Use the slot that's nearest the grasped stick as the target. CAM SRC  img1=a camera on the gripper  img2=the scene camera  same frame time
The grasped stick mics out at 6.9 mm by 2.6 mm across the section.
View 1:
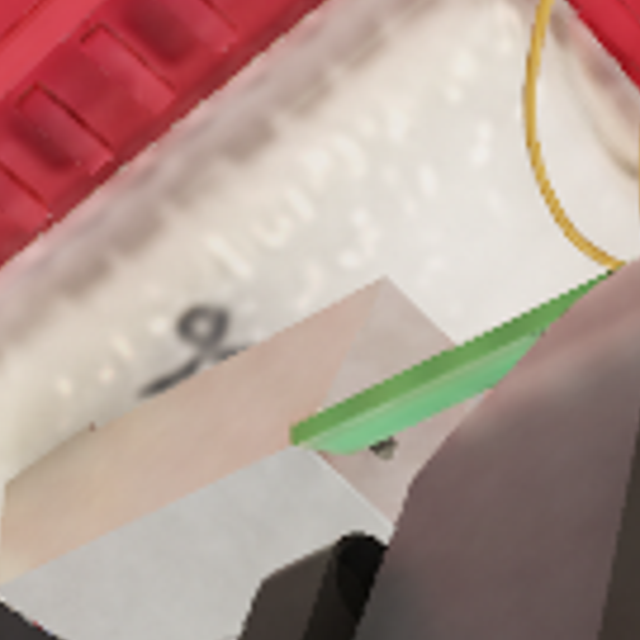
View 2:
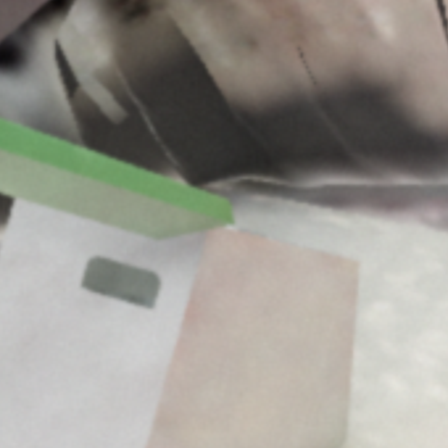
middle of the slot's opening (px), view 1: [369, 432]
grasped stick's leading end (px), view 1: [312, 443]
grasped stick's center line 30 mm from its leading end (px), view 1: [503, 352]
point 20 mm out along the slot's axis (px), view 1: [494, 373]
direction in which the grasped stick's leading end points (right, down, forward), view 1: [-0.71, 0.39, 0.58]
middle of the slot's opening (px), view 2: [121, 281]
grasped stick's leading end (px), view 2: [200, 218]
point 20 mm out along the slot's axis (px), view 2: [43, 269]
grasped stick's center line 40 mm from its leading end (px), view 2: [48, 169]
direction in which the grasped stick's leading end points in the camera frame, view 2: [0.39, -0.02, 0.92]
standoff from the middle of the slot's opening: 1.1 mm
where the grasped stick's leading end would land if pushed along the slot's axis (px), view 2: [203, 219]
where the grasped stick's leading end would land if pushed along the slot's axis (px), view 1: [306, 447]
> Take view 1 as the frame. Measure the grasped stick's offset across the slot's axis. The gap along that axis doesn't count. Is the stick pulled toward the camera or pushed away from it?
pulled
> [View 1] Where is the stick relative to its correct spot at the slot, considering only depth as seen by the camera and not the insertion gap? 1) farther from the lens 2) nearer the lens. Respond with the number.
2
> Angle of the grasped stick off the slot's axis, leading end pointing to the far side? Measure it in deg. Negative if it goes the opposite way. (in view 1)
1
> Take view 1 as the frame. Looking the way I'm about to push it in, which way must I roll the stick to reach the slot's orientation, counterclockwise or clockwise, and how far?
Clockwise, 28°.
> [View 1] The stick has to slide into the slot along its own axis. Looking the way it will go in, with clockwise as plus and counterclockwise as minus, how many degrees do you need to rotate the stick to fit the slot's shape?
+28°
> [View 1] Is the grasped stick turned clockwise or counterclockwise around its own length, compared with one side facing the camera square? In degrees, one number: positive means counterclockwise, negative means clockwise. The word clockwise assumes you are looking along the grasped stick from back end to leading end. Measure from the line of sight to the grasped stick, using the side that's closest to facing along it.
-33
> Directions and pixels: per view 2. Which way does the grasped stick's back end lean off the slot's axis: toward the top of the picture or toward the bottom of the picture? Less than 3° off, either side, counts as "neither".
neither
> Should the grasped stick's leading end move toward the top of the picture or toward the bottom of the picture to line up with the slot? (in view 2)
down
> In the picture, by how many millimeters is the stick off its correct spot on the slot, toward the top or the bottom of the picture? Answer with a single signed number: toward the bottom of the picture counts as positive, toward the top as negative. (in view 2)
-7.2 mm
